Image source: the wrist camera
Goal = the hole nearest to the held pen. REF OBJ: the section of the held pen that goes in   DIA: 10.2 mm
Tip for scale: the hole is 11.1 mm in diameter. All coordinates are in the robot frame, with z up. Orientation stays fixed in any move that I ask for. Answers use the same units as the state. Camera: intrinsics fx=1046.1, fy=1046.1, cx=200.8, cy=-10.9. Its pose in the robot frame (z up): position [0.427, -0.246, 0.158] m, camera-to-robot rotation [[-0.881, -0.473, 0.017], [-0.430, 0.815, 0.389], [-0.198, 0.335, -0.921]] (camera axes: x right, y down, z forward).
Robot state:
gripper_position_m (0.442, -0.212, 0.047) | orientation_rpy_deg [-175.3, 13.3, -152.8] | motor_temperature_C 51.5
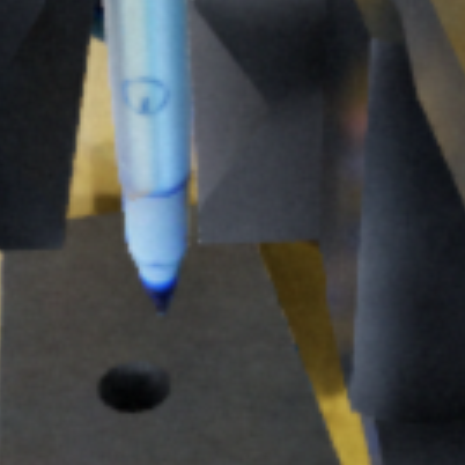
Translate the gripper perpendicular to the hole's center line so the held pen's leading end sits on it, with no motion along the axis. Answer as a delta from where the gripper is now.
(0.004, 0.002, 0.002)
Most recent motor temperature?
51.5 C
